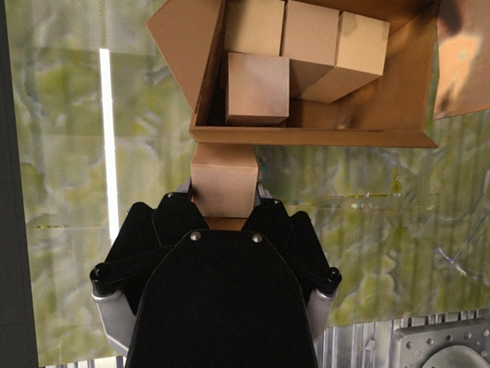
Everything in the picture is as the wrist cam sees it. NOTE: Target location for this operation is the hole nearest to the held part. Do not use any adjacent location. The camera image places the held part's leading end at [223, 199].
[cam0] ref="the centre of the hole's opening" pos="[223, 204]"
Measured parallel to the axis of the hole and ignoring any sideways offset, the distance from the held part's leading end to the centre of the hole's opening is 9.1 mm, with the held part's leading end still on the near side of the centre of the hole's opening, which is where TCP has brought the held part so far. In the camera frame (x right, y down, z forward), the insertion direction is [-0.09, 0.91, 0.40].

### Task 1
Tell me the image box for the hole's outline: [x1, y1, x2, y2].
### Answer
[195, 192, 253, 219]

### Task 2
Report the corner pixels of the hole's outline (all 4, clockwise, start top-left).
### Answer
[198, 192], [244, 192], [253, 219], [195, 219]

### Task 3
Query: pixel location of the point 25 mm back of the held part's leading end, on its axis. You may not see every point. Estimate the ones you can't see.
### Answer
[224, 180]

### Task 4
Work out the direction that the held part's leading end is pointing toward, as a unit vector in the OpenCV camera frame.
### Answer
[-0.10, 0.84, 0.54]

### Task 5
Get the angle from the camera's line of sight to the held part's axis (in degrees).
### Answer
53

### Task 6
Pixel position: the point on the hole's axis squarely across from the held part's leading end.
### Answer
[224, 197]

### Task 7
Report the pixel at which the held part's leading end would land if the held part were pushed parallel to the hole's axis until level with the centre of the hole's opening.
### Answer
[223, 206]

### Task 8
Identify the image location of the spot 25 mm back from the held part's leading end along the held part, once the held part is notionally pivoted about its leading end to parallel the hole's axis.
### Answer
[224, 178]

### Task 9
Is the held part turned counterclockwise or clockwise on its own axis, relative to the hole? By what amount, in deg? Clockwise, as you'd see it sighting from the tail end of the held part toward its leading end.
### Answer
3 deg clockwise

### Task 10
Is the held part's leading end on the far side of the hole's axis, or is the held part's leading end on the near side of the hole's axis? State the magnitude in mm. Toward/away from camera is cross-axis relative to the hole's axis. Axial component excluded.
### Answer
Unclear from this view: probably between 13.0 mm to the near side and 3.0 mm to the near side. A closer look or another angle would help.

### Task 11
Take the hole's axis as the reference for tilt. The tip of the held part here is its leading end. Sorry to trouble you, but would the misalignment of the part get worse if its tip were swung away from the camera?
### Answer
Yes

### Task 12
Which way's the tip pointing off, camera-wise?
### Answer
Away from the camera.

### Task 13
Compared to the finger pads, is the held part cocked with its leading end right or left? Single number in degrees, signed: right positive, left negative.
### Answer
2
